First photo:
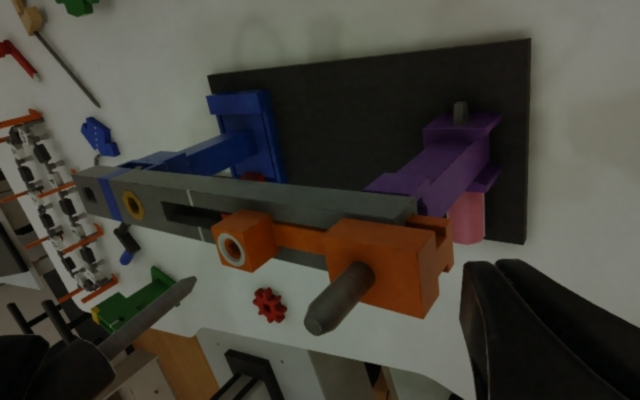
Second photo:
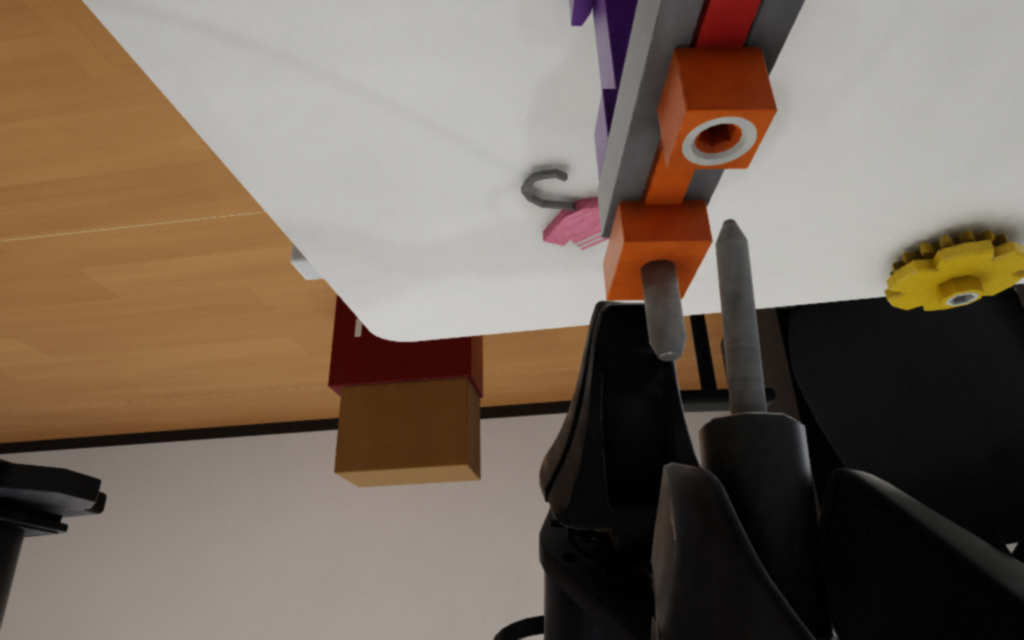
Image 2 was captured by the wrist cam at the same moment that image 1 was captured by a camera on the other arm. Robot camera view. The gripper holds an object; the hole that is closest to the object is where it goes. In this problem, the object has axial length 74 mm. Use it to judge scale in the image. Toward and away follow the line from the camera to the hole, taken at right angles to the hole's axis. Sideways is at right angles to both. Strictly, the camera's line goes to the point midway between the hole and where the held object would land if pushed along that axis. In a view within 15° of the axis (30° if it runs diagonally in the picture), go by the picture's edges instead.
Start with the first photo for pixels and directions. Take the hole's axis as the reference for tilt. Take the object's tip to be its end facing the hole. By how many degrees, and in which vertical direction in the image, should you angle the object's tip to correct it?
5° down
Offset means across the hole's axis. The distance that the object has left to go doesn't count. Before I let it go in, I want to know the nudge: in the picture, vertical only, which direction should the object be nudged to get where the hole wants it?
Up
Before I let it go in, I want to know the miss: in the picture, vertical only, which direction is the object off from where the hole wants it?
Down
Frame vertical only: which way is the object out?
Toward the bottom
